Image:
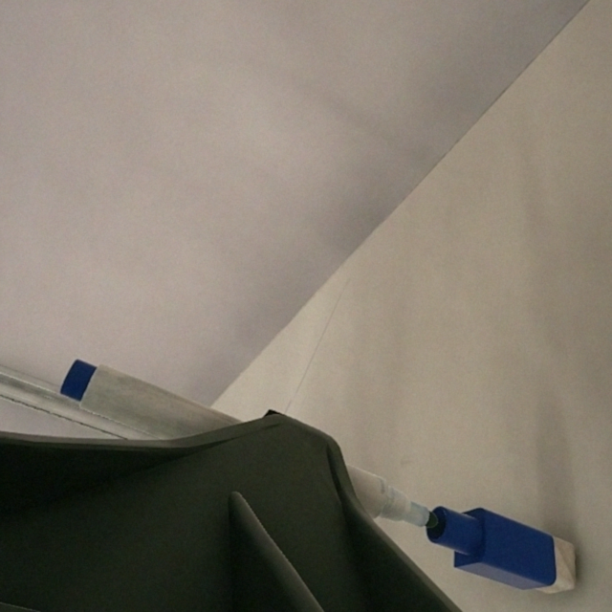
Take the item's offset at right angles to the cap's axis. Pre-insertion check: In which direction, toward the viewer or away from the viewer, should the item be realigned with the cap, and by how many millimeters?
Away from the viewer, 8.1 mm

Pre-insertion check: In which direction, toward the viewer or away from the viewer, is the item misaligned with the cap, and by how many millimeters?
Toward the viewer, 8.1 mm

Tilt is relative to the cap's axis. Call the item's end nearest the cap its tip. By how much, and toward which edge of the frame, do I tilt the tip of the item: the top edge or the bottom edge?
2° toward the top edge

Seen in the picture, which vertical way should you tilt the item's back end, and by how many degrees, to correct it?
Down, 2°

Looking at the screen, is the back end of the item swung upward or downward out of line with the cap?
upward

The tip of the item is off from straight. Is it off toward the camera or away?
toward
